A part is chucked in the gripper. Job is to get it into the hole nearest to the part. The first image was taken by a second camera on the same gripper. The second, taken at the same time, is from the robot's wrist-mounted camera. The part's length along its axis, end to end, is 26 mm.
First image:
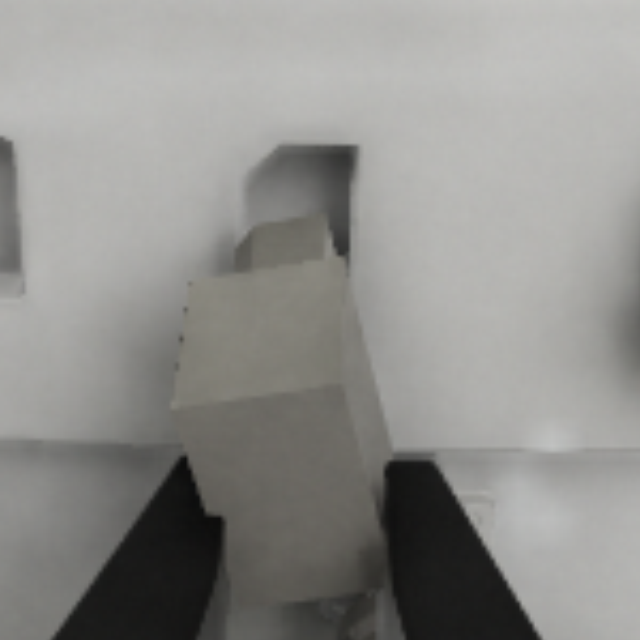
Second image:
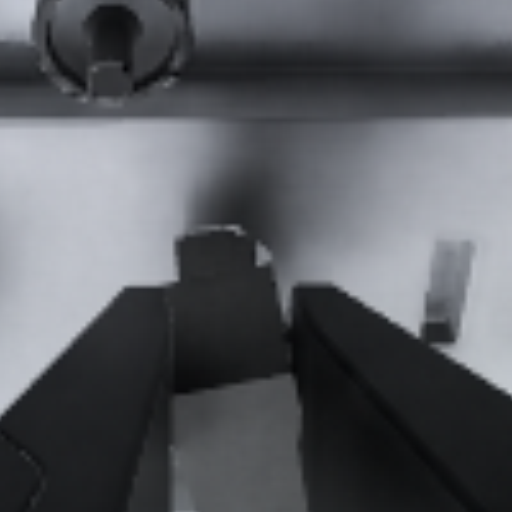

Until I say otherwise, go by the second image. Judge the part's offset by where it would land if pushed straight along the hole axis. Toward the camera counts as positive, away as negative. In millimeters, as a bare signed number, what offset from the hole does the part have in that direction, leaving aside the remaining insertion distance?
4
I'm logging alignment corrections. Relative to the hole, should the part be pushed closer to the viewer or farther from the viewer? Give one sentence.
It should be pushed farther from the viewer.
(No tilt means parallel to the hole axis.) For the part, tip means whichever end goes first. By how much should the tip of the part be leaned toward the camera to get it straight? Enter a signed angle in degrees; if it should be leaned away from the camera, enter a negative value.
2°
